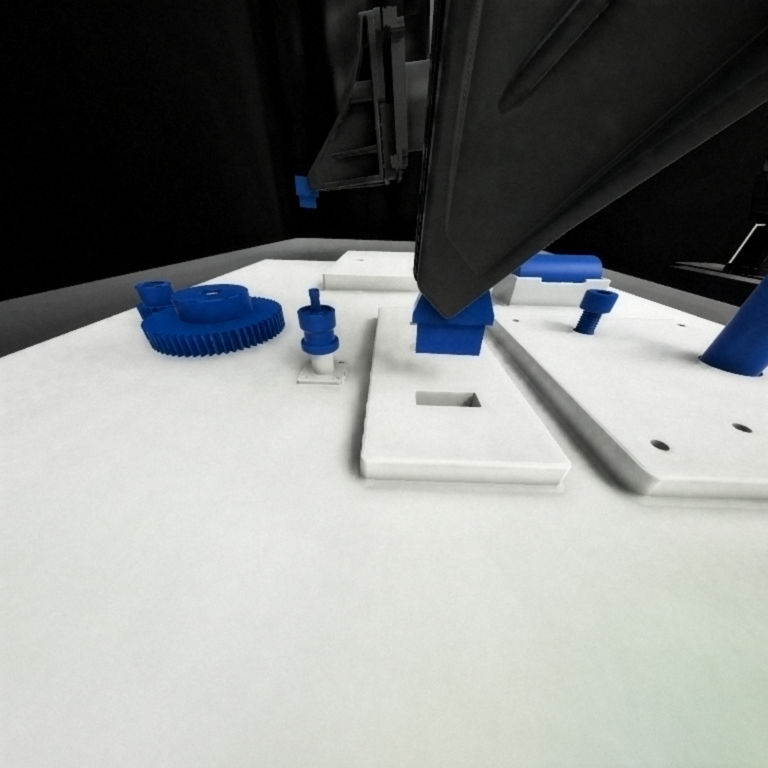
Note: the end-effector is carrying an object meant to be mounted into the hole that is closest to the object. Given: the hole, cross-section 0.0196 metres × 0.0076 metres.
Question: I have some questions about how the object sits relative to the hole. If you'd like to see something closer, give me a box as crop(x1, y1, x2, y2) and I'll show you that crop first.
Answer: crop(380, 290, 510, 420)
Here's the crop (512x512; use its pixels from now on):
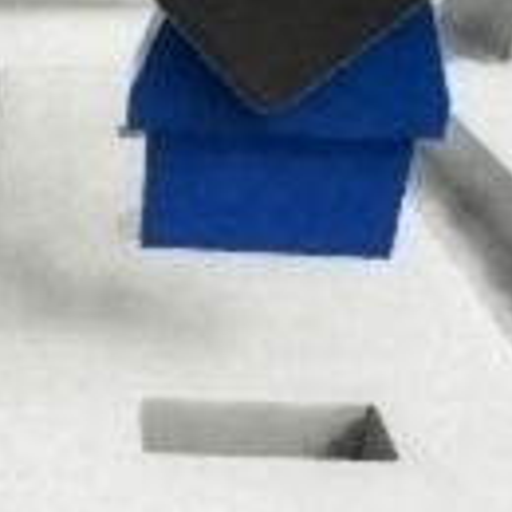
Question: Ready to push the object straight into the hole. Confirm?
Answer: Not yet. Tilt the object's top 2° to the right, pivoting on its lower end. Roll it 7° anticlockwise, as seen from its top. Shift the object 3 mm to the right and 5 mm toward the viewer. Then guide it straight in.
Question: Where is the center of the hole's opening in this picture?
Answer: (262, 426)
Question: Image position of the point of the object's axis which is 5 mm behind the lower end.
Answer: (269, 172)
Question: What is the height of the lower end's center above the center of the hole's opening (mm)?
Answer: 14 mm
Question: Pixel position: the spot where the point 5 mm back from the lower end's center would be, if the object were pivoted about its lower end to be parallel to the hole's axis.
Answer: (271, 172)
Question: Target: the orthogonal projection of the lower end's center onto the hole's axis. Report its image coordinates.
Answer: (293, 270)
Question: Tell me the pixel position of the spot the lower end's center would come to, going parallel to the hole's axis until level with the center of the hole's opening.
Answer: (234, 383)
